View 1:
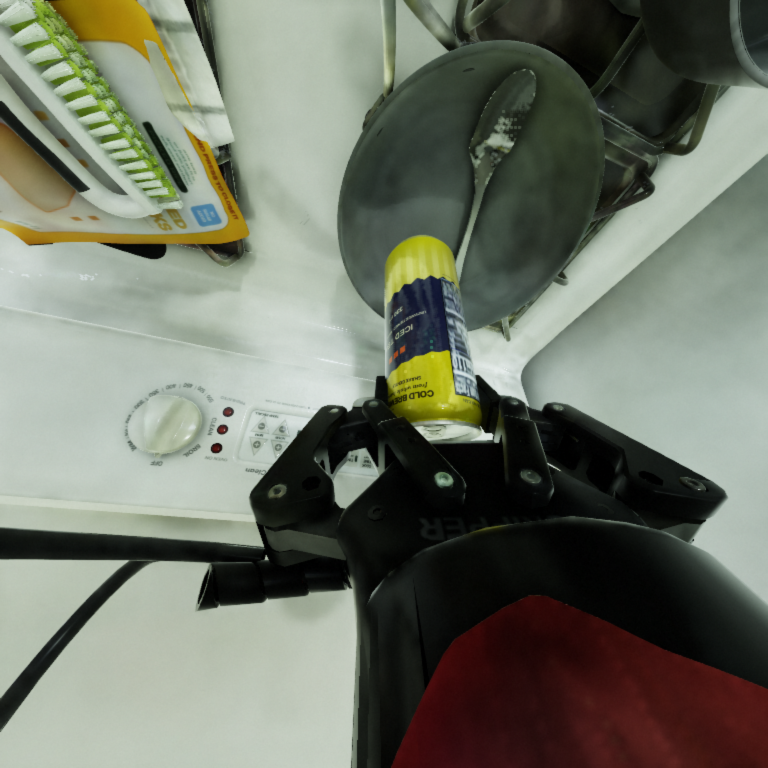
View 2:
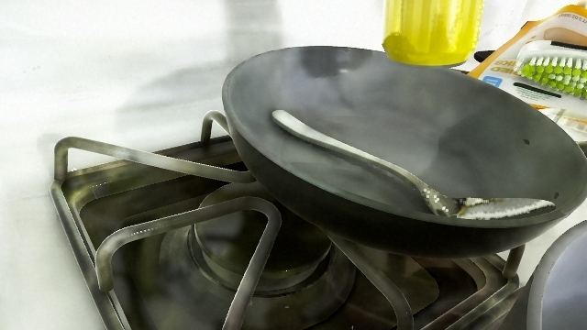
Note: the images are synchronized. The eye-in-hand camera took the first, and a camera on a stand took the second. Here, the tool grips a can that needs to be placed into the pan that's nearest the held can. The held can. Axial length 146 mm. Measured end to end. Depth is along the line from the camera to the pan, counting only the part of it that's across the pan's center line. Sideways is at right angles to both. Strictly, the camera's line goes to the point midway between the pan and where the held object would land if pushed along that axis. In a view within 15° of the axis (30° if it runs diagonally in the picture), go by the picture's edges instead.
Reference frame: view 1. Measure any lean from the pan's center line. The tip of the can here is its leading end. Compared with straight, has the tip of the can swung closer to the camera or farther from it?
closer
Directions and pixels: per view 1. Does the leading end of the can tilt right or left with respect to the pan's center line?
Right
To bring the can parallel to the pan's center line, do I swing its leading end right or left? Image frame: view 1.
Left
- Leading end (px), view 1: [418, 261]
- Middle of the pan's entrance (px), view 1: [456, 244]
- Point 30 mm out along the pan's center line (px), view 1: [462, 262]
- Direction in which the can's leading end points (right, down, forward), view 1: [0.00, -0.91, 0.42]
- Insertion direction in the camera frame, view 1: [0.03, -0.80, 0.59]
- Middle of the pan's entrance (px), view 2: [400, 108]
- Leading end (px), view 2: [426, 58]
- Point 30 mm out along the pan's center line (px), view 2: [415, 59]
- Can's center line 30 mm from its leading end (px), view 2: [431, 8]
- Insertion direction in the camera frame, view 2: [-0.14, 0.82, 0.55]
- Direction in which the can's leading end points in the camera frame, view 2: [0.04, 0.88, 0.47]
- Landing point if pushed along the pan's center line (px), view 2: [416, 91]
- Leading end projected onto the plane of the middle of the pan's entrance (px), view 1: [416, 249]
